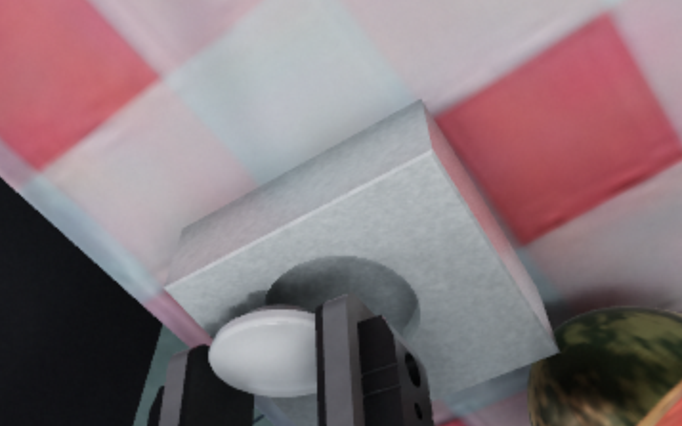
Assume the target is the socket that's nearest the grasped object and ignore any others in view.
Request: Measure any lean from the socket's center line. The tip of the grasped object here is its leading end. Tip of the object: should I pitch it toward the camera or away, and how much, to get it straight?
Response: Away, 14°
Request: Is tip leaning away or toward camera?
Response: toward
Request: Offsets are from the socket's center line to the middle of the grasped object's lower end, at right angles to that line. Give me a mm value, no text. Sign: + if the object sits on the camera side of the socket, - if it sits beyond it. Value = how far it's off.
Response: -2
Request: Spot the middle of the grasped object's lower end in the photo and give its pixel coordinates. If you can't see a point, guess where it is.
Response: (282, 330)
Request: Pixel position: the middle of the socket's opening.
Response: (340, 318)
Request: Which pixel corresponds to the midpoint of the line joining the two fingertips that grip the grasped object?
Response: (282, 371)
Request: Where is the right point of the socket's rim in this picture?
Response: (419, 322)
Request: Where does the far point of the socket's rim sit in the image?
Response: (336, 373)
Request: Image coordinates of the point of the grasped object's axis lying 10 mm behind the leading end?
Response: (281, 373)
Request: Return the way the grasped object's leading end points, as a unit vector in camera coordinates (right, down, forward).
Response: [0.00, -0.73, 0.68]
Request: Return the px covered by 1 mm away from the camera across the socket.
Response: 3.5
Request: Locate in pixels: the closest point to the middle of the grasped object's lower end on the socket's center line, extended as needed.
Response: (340, 326)
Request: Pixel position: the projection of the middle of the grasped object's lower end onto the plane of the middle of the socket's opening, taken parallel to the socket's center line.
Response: (282, 322)
